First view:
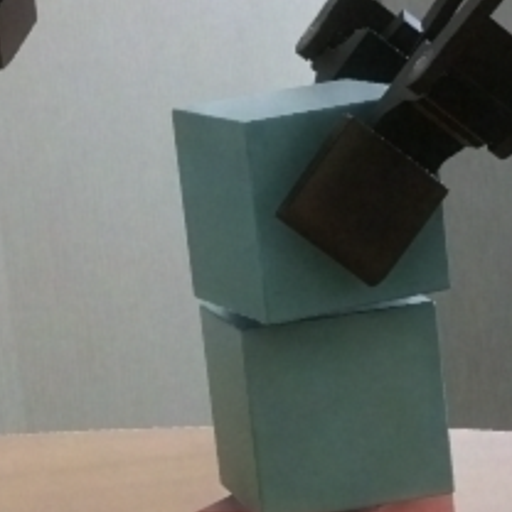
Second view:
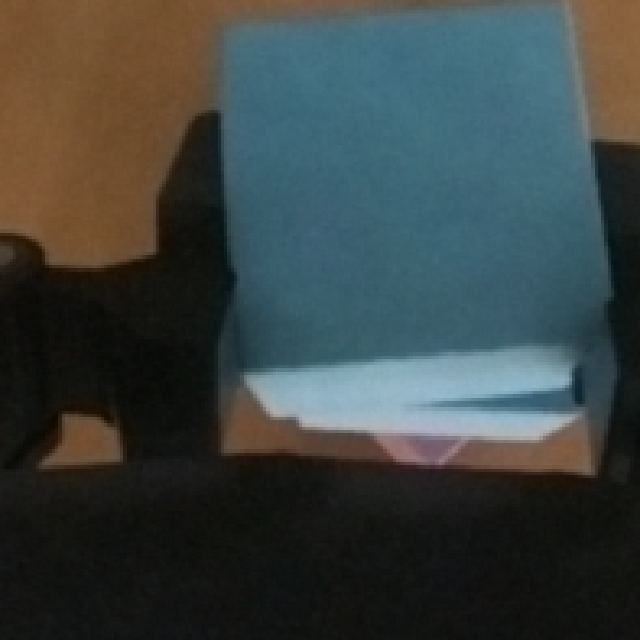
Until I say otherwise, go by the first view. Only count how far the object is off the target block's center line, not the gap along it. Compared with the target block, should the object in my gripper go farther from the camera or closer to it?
It should go farther from the camera.
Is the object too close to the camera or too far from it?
Too close
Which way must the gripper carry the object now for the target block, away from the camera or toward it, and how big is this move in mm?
Away from the camera, 4.2 mm.
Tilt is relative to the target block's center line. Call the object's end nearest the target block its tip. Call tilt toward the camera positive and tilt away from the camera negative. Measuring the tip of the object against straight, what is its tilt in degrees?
-1.9°
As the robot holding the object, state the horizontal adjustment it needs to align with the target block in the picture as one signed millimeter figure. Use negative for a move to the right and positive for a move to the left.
+1.1 mm
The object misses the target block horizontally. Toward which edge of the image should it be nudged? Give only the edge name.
left
